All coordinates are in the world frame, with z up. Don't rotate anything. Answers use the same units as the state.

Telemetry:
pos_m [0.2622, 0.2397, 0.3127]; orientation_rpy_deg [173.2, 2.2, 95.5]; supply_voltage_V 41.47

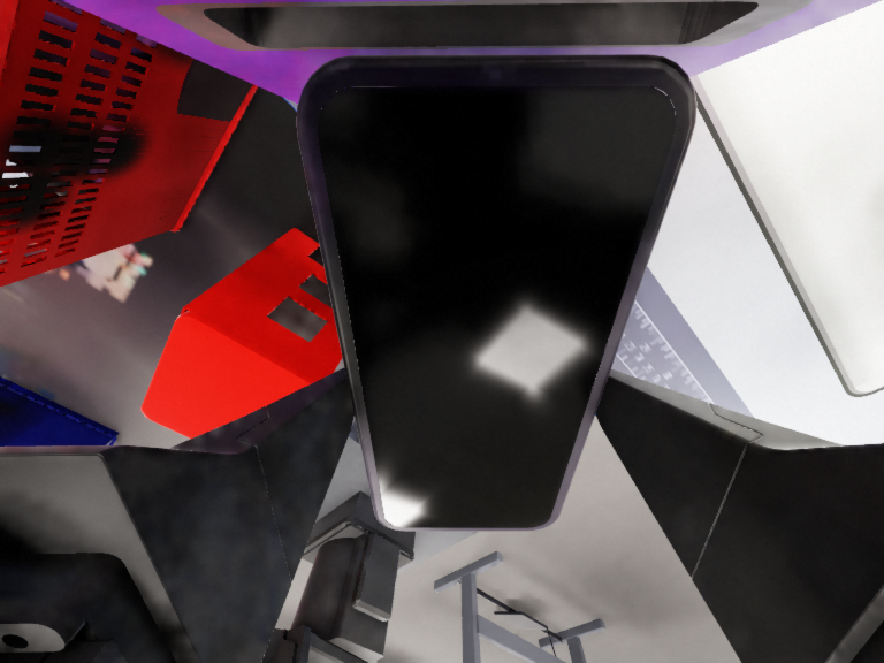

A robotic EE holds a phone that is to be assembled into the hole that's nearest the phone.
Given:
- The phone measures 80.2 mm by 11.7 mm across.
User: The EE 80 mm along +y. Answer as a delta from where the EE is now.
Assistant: [0.0000, 0.0800, 0.0000]
